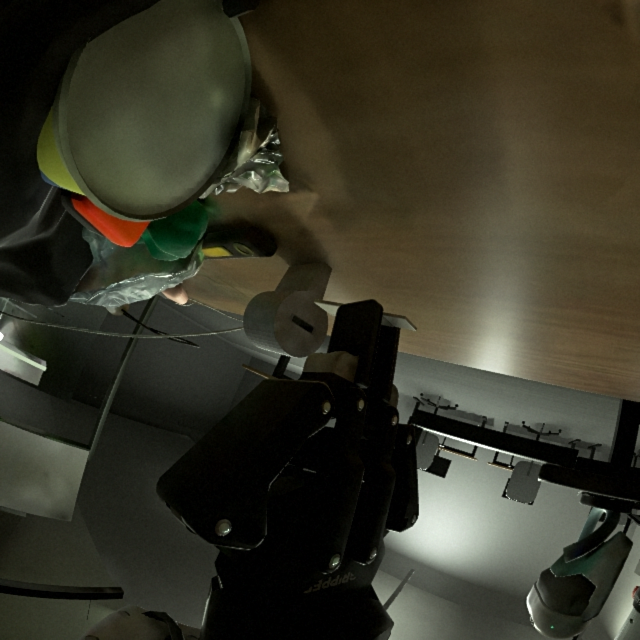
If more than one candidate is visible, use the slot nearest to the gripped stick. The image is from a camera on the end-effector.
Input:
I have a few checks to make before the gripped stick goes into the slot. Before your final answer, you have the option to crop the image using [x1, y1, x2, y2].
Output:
[240, 240, 430, 430]
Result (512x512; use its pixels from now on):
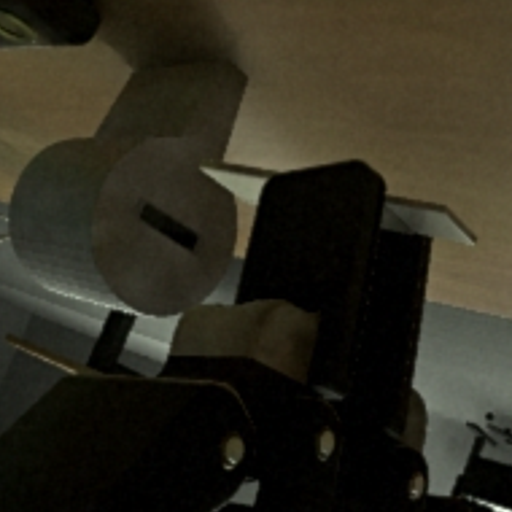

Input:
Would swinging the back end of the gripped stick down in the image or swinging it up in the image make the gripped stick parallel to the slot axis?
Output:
up

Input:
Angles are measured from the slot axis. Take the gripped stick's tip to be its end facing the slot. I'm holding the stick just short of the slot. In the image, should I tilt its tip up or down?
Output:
Down

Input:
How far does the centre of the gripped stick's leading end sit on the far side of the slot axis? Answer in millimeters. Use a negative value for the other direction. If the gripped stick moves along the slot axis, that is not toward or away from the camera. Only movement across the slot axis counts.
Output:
-6.5

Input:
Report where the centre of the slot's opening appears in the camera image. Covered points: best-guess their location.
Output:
[169, 227]

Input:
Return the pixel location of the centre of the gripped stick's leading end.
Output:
[223, 180]

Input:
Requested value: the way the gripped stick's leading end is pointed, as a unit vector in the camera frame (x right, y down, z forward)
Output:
[-0.65, -0.16, 0.75]

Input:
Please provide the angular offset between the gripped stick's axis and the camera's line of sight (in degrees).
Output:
42 deg

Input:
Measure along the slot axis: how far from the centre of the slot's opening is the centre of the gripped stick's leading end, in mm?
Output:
25.2 mm

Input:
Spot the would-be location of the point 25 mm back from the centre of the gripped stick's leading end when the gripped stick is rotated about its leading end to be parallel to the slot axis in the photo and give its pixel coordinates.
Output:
[315, 184]

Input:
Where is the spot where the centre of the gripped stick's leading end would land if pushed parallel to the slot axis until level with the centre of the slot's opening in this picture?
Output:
[150, 177]
